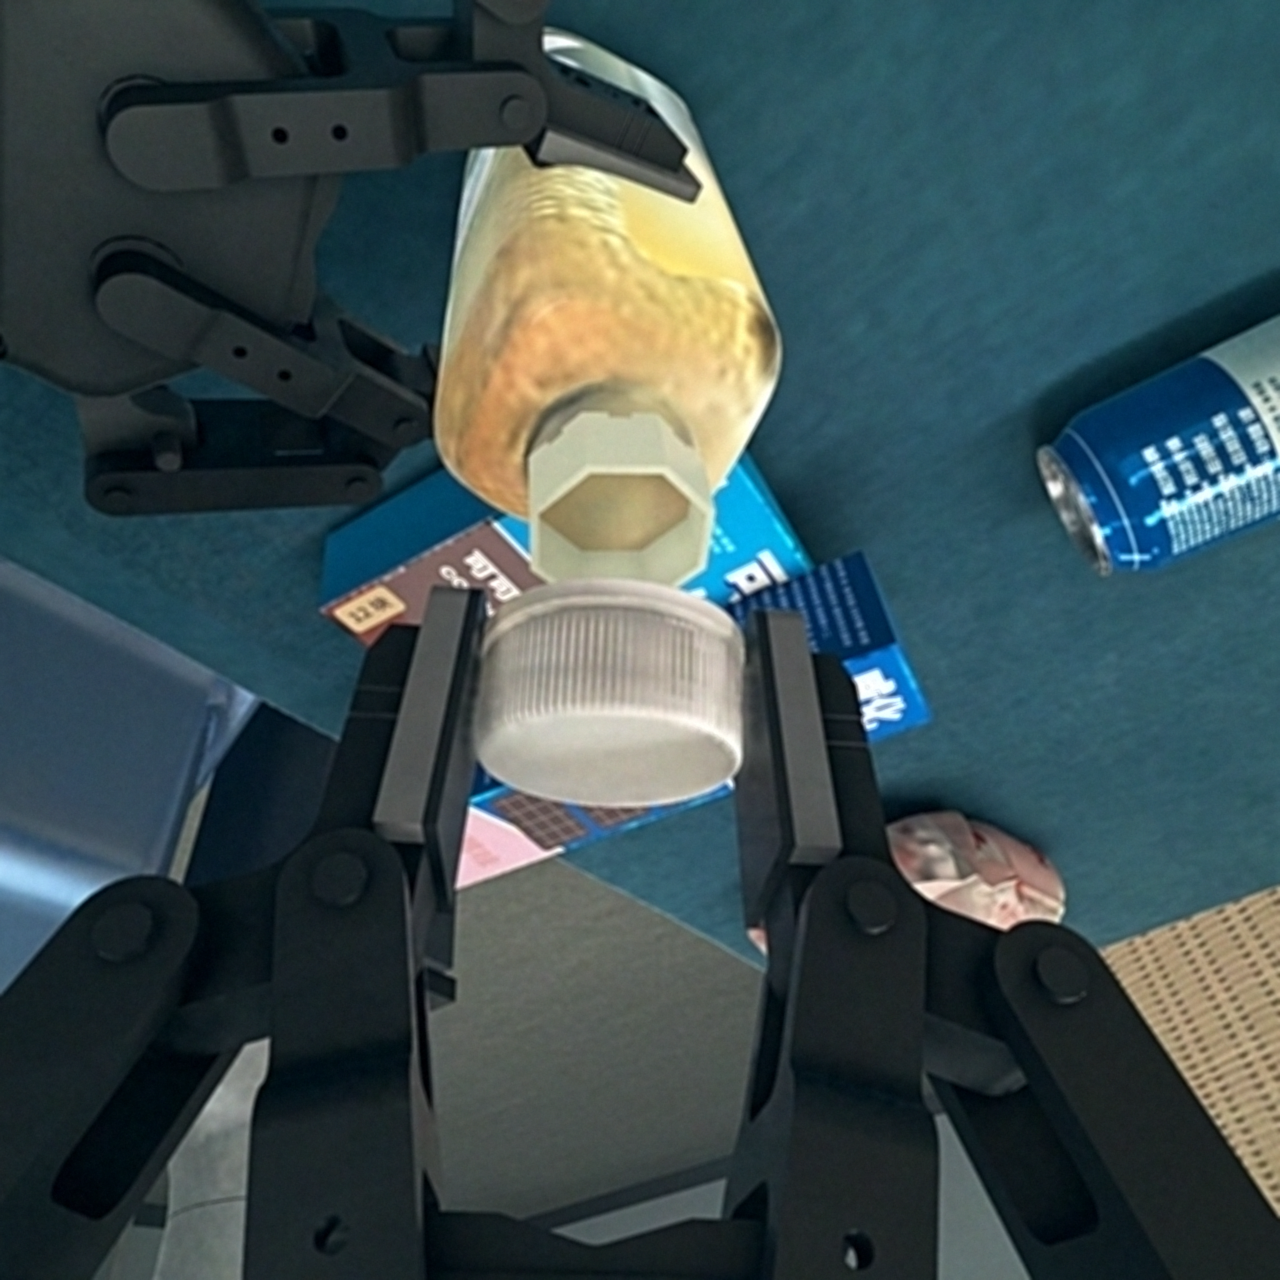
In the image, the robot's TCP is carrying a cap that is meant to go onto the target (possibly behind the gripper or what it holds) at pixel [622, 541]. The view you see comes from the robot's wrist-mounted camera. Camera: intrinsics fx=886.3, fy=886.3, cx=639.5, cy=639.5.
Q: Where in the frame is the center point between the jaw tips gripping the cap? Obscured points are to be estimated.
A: (612, 671)
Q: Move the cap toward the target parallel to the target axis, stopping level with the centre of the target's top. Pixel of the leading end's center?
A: (602, 542)
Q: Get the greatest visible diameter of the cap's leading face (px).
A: 261 px
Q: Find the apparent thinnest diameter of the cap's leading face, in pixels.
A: 125 px
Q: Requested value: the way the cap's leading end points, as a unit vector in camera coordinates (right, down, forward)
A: [0.02, -0.87, 0.49]
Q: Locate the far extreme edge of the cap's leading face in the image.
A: (625, 703)
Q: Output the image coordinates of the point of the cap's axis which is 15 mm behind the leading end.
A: (609, 745)
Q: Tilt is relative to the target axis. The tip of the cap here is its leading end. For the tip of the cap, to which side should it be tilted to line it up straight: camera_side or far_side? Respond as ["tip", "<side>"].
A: ["tip", "far_side"]
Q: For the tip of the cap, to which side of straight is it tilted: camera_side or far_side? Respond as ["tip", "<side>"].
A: ["tip", "camera_side"]
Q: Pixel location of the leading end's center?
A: (613, 647)
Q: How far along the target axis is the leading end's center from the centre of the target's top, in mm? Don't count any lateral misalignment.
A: 23 mm
